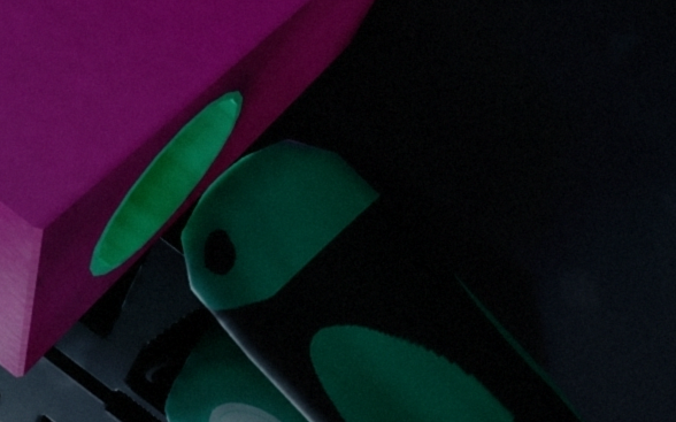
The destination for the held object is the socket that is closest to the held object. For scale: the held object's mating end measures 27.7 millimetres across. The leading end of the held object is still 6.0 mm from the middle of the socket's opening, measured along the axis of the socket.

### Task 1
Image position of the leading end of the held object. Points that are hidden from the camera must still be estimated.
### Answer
(226, 178)
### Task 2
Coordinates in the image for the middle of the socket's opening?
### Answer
(171, 183)
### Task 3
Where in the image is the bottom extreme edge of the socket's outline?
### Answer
(103, 267)
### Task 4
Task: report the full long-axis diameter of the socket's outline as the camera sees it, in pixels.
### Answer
212
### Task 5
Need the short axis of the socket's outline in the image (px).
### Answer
45
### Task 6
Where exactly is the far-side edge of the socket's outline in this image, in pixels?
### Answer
(188, 193)
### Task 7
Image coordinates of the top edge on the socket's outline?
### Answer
(236, 102)
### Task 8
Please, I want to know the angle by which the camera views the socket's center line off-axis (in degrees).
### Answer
77.9
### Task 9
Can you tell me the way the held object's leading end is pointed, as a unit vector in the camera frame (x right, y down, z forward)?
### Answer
[-0.69, -0.72, 0.06]
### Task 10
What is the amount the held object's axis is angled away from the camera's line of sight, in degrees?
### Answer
80.2
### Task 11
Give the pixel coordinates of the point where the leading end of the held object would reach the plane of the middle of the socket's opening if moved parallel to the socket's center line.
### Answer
(191, 152)
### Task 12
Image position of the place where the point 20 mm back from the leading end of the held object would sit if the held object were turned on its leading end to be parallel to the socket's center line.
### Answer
(342, 265)
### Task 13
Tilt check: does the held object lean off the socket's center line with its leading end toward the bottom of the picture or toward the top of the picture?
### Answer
Up
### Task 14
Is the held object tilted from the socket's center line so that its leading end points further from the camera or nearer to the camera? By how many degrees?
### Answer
0.7 deg further
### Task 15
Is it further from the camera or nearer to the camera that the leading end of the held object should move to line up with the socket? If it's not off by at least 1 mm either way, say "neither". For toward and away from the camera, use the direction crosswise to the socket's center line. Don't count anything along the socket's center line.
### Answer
Further
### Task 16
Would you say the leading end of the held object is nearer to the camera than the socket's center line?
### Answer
Yes
